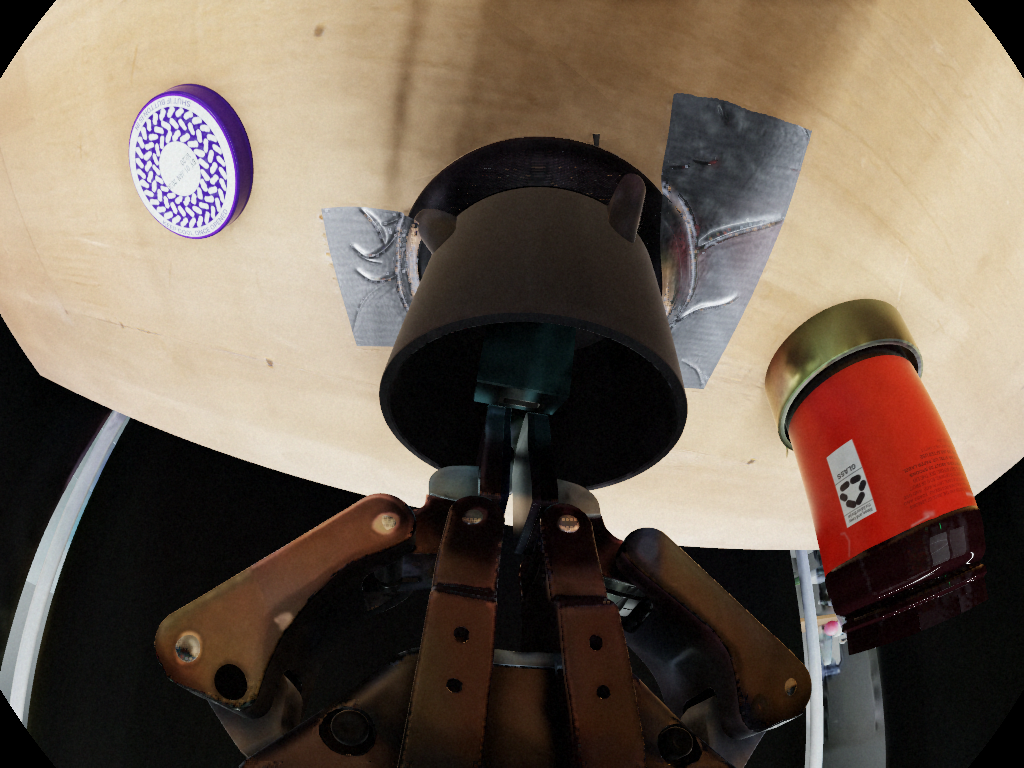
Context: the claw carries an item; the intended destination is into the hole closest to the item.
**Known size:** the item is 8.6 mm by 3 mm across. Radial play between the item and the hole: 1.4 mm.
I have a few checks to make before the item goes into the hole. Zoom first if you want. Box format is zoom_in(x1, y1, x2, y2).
zoom_in(460, 360, 560, 460)
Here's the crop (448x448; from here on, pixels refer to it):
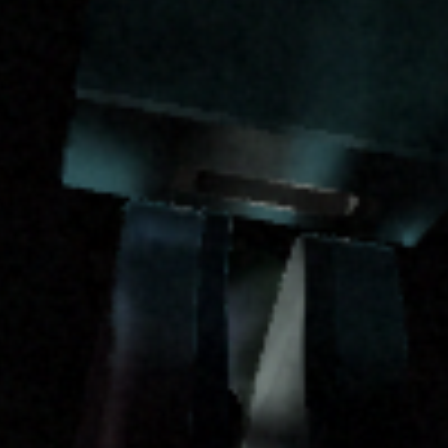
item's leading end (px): [238, 240]
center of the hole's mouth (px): [274, 194]
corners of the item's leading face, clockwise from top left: [189, 229], [285, 240], [287, 250], [193, 240]
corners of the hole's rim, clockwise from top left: [199, 169], [361, 197], [345, 217], [190, 190]
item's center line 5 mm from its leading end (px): [229, 305]
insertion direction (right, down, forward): [0.14, -0.94, 0.31]
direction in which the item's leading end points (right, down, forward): [0.13, -0.94, 0.32]
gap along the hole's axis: 1 mm
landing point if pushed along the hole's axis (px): [241, 221]
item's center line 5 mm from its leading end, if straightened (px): [229, 305]
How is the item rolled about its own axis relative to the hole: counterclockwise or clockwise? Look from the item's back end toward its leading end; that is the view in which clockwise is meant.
counterclockwise
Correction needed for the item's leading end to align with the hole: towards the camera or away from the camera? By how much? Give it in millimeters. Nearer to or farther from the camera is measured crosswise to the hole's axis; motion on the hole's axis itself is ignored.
towards, 9 mm
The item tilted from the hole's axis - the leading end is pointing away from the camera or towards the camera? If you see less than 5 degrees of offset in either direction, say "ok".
ok
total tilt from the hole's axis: 1 degree
